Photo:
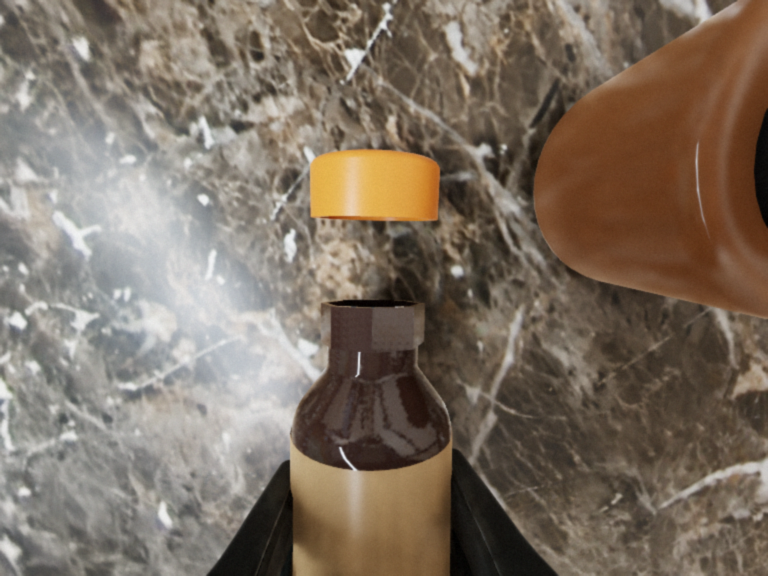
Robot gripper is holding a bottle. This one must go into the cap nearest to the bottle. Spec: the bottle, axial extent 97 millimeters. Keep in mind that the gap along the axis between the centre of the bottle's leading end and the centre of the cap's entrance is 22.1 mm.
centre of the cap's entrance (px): (374,218)
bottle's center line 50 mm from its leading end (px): (371,485)
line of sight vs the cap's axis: 88°
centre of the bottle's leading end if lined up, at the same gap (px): (373,300)
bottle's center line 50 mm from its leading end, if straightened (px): (370,468)
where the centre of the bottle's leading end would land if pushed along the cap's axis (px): (374,218)

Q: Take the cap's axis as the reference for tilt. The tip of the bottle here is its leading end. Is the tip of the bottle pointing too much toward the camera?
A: No

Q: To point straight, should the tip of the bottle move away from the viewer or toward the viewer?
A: toward
